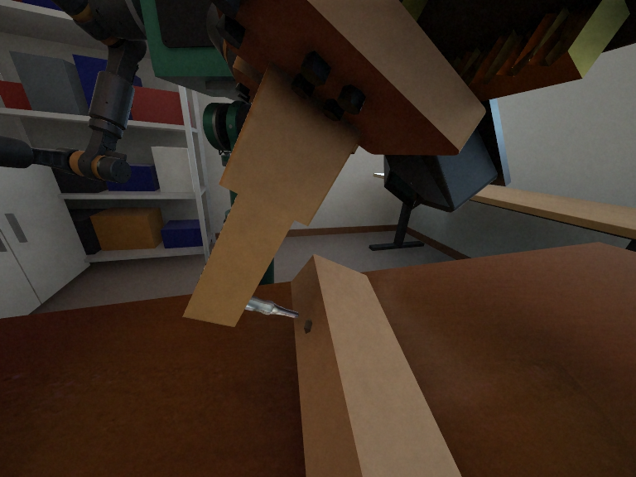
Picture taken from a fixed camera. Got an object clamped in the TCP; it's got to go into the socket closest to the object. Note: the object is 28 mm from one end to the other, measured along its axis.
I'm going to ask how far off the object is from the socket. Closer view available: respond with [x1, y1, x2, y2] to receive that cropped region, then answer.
[230, 260, 330, 360]
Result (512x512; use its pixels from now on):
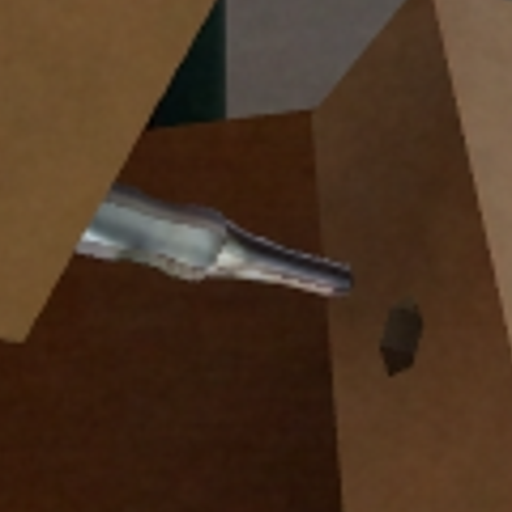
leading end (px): (347, 283)
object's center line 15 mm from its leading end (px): (138, 228)
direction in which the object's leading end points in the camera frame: [0.84, 0.38, 0.39]
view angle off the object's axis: 65 degrees
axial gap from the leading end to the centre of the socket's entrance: 6 mm
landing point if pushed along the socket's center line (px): (419, 300)
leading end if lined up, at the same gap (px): (328, 319)
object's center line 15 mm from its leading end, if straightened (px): (140, 234)

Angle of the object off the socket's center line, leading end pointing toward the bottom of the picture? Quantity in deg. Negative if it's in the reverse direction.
1

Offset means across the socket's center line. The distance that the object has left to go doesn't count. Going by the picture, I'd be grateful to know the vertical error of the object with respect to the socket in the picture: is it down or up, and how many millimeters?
Up, 3 mm

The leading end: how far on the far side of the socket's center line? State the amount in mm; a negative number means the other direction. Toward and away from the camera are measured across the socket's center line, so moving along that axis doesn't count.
-1

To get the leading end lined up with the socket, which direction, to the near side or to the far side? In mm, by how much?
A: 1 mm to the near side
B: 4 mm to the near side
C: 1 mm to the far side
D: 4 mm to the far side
C
